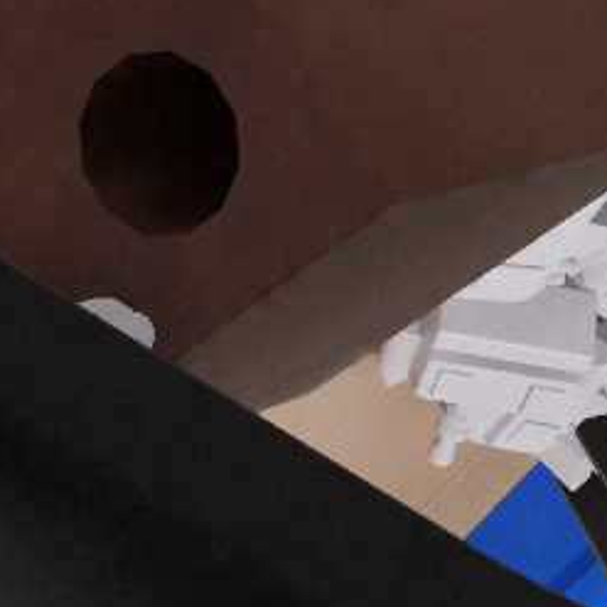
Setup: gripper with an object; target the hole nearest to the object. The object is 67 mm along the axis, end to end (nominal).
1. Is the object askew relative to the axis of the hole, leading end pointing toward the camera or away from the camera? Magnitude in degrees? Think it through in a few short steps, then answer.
Leading end at [136, 333]
10 mm back along its center line: [20, 367]
If it were straight, that would be at [24, 366]
The difference has a component of 4.0 px away from the camera
At about 17.39 px/mm, that's 4.0 / 17.39 = 0.2 mm
Its back end leans asin(0.2 / 10) = 1° that way, so its leading end points toward the camera
Final answer: 1 deg toward
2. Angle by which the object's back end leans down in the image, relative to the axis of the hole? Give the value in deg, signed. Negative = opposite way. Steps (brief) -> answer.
Leading end at [136, 333]
10 mm back along its center line: [20, 367]
If it were straight, that would be at [24, 366]
The difference has a component of 0.2 px down in the image
At about 21.53 px/mm, that's 0.2 / 21.53 = 0.0 mm
Its back end leans asin(0.0 / 10) = 0° that way
Final answer: 0
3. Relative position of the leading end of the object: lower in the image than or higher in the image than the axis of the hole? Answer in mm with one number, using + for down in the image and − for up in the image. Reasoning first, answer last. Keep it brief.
Leading end at [136, 333], hole at [157, 144]
Gap along the axis ≈ 10.7 mm
Pushed straight in, it lands at [241, 301]
Its miss has a component of 173.0 px down in the image
Scale that way ≈ 18.67 px/mm
Offset = 173.0 / 18.67 = 9.3 mm
Final answer: 9.3
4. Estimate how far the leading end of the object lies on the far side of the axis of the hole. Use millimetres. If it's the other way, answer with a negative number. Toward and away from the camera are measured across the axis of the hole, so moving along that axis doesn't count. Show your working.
Leading end at [136, 333], hole at [157, 144]
Gap along the axis ≈ 10.7 mm
Pushed straight in, it lands at [241, 301]
Its miss has a component of 43.7 px toward the camera
Scale that way ≈ 15.99 px/mm
Offset = 43.7 / 15.99 = 2.7 mm
Final answer: -2.7
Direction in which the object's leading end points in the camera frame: [0.59, -0.09, 0.80]
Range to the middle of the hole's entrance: 13.8 cm
